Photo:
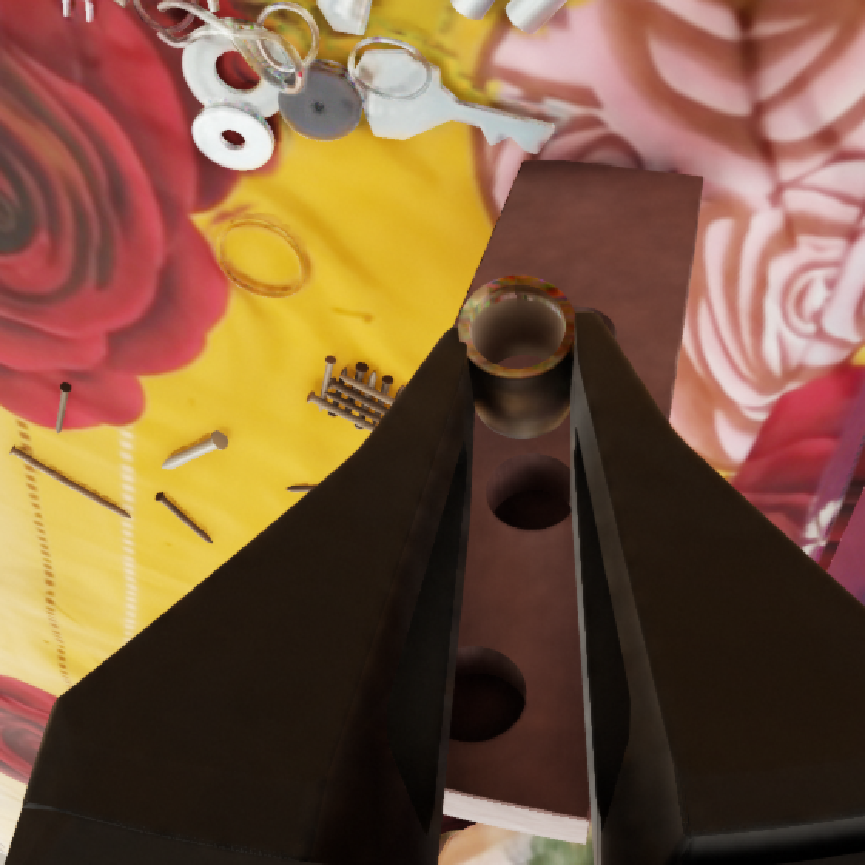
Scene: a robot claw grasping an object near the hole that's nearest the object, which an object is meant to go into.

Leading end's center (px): [523, 391]
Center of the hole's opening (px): [532, 490]
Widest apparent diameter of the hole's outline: 93 px
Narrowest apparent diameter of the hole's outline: 76 px
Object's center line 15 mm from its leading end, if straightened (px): [519, 319]
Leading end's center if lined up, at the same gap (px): [527, 377]
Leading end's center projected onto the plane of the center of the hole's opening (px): [529, 503]
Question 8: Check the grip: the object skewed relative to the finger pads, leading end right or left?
Right
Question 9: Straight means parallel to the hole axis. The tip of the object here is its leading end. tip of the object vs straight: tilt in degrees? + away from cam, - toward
+15°
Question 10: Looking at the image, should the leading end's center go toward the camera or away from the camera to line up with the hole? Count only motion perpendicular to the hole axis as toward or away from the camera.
Away
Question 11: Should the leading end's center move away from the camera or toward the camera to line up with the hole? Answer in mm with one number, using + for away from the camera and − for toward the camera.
3
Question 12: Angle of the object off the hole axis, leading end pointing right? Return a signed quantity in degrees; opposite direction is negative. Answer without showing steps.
1
